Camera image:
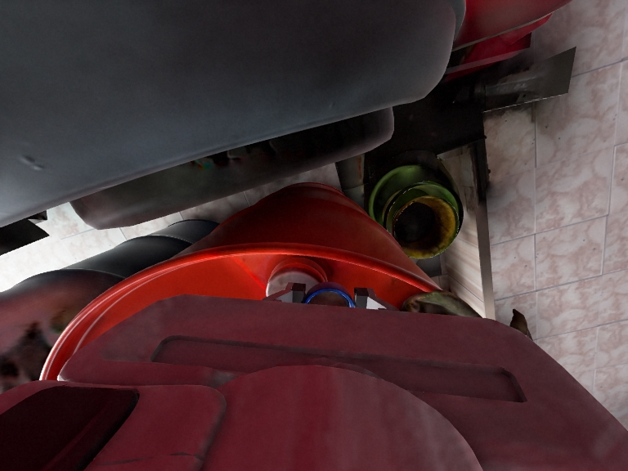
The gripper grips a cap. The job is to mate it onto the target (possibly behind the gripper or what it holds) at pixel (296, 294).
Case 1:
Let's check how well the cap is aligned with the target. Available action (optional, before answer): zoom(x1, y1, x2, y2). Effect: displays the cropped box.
zoom(180, 170, 420, 410)
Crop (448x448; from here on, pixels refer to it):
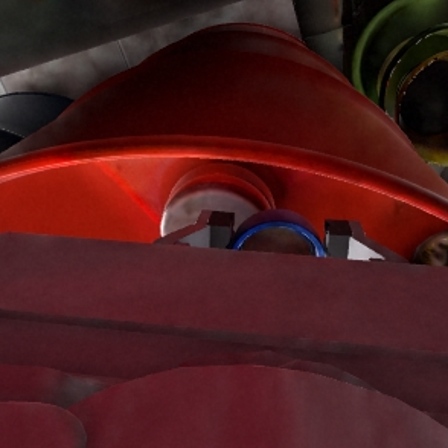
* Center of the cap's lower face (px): (276, 247)
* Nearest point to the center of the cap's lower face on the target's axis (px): (215, 246)
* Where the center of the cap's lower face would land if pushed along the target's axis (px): (274, 234)
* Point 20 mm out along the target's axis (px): (213, 259)
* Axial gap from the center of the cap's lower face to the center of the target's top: 10 mm
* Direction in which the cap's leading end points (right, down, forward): [0.01, -0.30, 0.96]

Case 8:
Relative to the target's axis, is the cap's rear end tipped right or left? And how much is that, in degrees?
0°

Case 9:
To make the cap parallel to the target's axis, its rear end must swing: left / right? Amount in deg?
0°
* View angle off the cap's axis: 34°
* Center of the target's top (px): (217, 233)

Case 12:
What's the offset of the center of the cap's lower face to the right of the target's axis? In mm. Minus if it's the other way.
27
